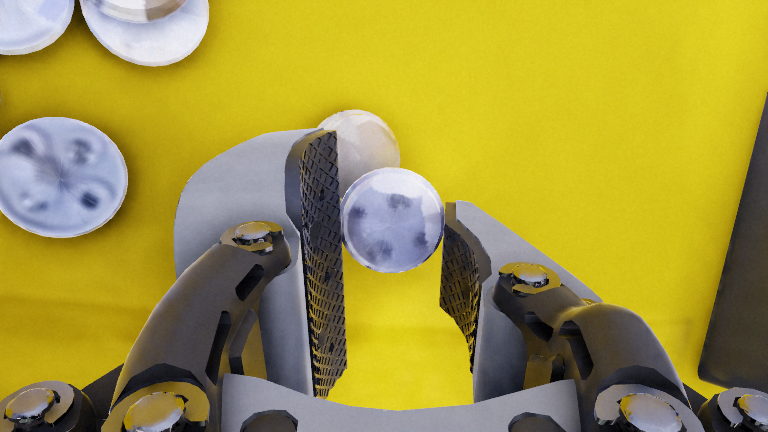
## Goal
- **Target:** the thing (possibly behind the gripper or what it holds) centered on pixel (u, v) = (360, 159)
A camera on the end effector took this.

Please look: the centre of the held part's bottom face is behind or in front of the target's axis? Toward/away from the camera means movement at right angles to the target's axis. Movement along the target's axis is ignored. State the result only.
behind
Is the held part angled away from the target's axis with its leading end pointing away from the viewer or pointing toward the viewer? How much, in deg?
away, 20°
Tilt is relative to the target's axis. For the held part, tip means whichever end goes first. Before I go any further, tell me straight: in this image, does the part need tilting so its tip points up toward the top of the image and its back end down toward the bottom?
No
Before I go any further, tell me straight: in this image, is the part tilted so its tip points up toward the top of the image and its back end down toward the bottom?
Yes
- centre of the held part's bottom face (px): [391, 219]
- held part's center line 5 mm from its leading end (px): [392, 224]
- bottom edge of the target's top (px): [351, 202]
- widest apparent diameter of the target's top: 89 px
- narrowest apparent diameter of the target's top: 82 px
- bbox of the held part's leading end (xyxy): [338, 167, 443, 269]
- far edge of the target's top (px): [400, 168]
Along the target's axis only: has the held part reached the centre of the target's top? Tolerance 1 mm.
no
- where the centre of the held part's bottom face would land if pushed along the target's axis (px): [371, 212]
